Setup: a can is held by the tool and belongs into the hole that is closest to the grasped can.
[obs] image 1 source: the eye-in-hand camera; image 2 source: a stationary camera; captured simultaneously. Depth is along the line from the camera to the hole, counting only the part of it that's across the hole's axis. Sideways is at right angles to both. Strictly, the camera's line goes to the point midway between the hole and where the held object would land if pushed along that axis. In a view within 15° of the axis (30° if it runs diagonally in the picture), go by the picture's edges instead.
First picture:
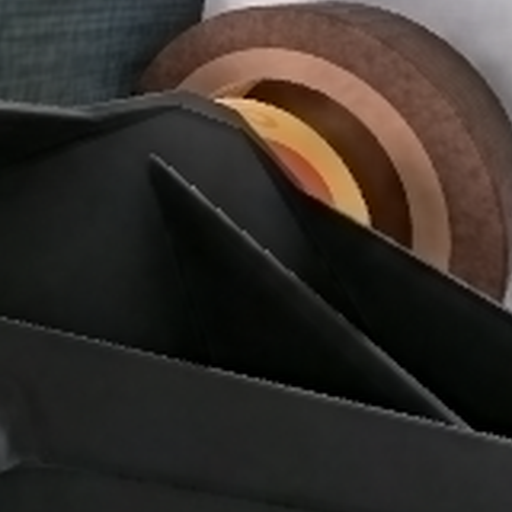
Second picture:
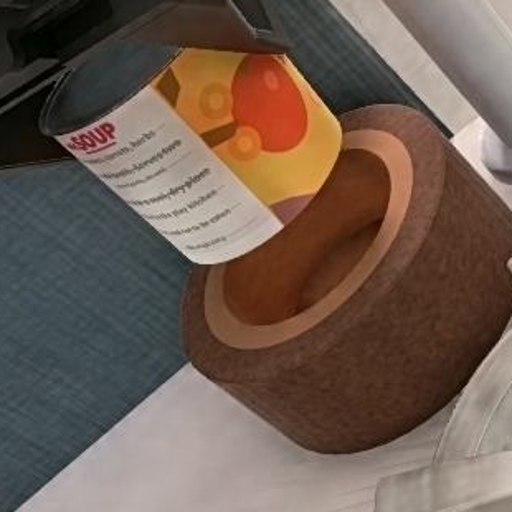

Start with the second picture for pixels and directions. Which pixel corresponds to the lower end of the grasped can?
(259, 185)

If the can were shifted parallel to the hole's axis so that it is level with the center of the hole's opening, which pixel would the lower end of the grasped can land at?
(311, 232)

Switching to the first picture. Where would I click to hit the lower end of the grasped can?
(241, 230)

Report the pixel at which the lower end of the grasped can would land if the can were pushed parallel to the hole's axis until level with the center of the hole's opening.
(284, 201)

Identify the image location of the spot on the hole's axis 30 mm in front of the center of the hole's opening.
(217, 246)

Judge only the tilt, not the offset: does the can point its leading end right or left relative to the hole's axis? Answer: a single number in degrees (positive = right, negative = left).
2

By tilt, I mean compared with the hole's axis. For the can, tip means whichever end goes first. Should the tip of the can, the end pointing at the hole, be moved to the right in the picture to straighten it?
No

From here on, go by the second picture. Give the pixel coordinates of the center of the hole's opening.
(303, 233)

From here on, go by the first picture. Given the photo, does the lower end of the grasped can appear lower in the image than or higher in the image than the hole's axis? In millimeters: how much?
Higher, 2.0 mm

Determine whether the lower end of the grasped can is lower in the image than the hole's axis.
No

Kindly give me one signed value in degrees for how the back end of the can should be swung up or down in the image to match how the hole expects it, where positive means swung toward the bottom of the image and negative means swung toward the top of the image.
+4°

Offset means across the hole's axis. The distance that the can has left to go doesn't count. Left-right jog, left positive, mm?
2.5 mm

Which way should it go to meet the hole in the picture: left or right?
Left

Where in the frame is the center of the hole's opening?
(275, 207)

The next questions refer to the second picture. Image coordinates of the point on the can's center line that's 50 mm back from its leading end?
(143, 61)

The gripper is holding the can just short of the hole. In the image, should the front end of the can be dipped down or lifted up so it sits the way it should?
up
